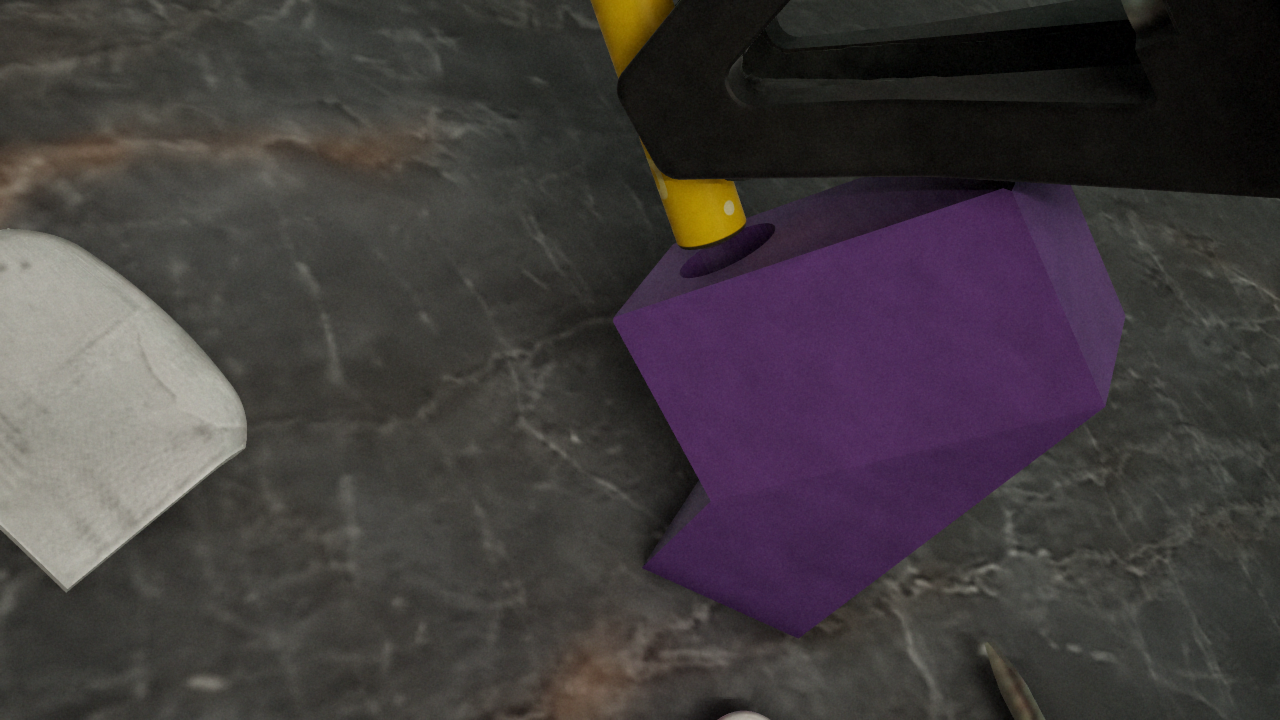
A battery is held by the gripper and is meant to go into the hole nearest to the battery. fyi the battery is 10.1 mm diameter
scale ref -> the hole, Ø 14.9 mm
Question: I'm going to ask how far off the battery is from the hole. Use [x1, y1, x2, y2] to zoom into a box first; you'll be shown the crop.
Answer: [450, 0, 810, 360]
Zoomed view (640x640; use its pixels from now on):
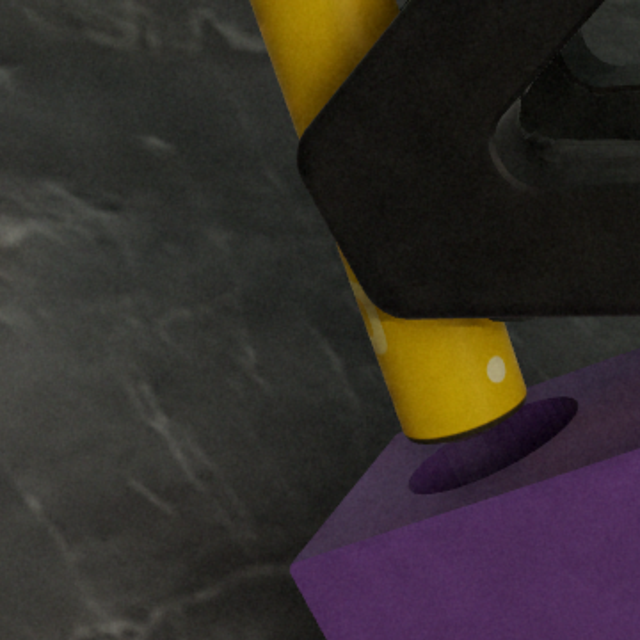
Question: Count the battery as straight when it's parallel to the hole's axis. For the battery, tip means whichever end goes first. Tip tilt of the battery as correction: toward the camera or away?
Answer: As correction, the tip should be tilted 3° toward the camera.
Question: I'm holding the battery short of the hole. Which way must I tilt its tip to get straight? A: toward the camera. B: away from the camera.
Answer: A
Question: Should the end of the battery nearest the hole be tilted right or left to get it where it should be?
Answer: right
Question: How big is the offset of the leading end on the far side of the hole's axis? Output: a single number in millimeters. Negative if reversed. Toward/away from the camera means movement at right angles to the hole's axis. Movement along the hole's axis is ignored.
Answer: -3.2
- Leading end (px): (470, 426)
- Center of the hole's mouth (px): (492, 445)
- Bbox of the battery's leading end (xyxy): [408, 398, 531, 455]
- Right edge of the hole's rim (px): (577, 401)
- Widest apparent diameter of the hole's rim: 189 px
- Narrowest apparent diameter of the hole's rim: 50 px
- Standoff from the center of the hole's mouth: 3.1 mm
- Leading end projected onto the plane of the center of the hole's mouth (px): (487, 460)
